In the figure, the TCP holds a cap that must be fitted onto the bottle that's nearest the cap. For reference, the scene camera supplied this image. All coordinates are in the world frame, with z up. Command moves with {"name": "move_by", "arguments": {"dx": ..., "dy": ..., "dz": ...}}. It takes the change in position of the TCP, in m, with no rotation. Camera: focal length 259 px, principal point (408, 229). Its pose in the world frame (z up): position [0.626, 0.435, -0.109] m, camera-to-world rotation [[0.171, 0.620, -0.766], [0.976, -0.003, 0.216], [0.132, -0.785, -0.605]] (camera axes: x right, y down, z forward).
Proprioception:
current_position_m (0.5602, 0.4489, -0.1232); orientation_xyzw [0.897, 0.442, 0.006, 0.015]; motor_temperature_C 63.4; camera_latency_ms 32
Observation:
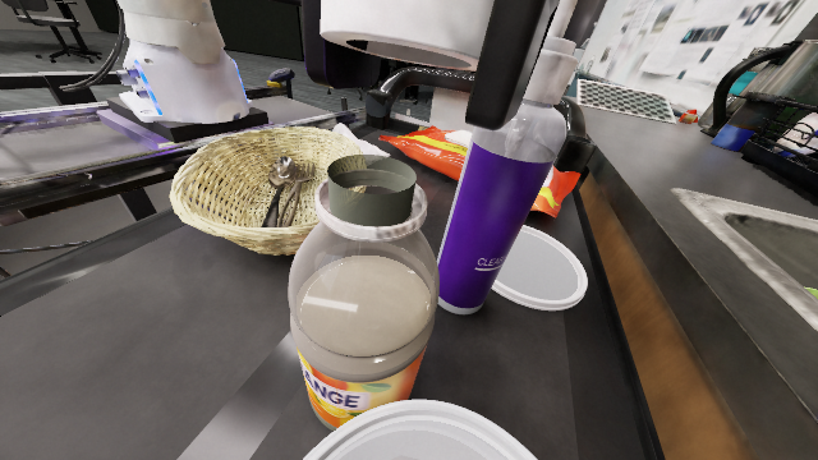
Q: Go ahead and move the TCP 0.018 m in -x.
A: {"name": "move_by", "arguments": {"dx": -0.0180, "dy": 0.0000, "dz": 0.0000}}
